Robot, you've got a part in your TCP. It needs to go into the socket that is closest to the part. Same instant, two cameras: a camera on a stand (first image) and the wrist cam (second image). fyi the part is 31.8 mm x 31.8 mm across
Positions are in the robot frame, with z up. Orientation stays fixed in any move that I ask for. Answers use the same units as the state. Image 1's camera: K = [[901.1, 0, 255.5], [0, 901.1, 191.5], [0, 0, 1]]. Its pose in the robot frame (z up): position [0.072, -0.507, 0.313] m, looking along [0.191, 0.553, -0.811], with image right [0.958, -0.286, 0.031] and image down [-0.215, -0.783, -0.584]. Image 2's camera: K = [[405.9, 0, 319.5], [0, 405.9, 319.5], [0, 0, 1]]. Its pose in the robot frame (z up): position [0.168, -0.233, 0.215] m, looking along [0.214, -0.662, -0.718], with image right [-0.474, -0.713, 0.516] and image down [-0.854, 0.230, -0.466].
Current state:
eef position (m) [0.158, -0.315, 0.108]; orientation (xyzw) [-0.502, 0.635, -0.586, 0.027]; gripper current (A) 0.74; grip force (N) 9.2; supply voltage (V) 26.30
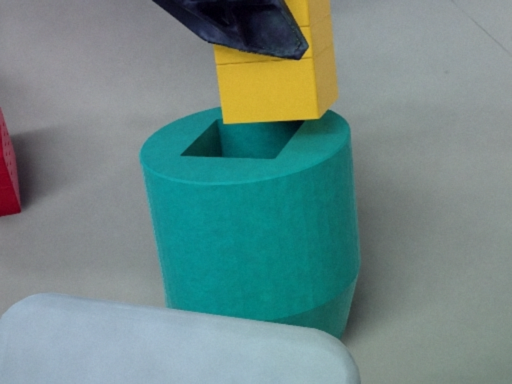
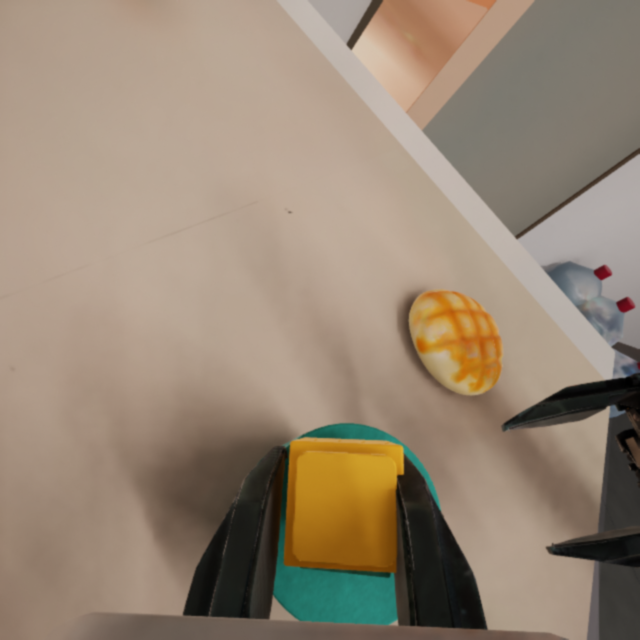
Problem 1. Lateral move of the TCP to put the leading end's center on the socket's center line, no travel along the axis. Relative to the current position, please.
[-0.013, 0.004, -0.002]
